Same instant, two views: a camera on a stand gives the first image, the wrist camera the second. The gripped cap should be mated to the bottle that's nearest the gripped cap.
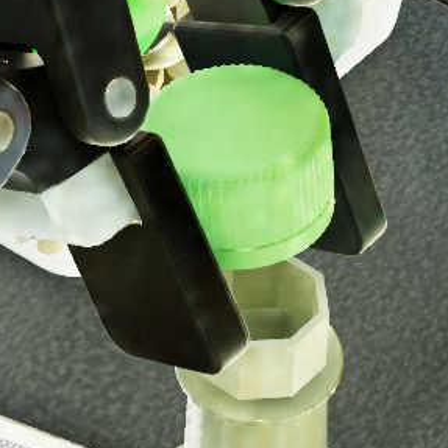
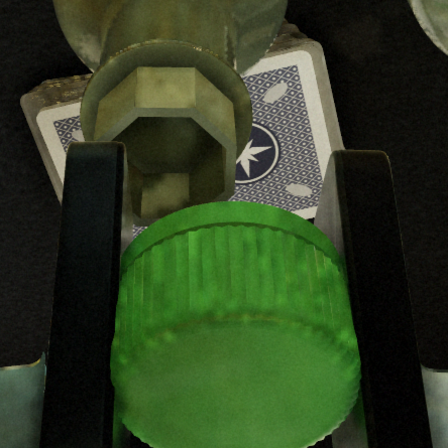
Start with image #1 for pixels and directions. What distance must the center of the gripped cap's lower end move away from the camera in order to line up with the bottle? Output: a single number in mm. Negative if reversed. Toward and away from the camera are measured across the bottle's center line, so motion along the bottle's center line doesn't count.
7.4
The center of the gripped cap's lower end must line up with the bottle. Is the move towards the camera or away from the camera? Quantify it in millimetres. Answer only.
7.4 mm away
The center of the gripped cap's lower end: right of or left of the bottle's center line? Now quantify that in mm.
3.4 mm left
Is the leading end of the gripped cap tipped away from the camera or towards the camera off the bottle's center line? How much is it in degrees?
4 degrees towards
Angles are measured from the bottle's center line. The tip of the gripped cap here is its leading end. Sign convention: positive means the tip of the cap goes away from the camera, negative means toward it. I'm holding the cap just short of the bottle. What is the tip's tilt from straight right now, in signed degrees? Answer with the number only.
-4
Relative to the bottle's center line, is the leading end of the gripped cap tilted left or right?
Right
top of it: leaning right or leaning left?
left
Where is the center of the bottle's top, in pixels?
(261, 297)
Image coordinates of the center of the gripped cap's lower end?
(240, 206)
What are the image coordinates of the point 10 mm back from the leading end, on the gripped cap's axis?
(235, 151)
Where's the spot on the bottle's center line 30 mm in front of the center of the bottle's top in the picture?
(266, 155)
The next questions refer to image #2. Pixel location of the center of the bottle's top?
(164, 169)
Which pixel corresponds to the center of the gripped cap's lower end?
(229, 285)
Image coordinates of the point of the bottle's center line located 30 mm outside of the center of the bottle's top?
(159, 314)
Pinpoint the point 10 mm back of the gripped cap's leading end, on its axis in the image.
(233, 354)
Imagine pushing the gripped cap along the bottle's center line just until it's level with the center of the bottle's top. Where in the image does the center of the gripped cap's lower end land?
(221, 158)
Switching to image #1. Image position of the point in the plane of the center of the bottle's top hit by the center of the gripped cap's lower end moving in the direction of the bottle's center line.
(237, 333)
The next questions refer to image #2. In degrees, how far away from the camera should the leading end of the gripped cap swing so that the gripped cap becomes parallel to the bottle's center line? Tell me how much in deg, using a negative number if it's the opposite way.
7
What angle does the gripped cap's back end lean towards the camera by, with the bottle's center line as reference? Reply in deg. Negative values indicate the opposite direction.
-7
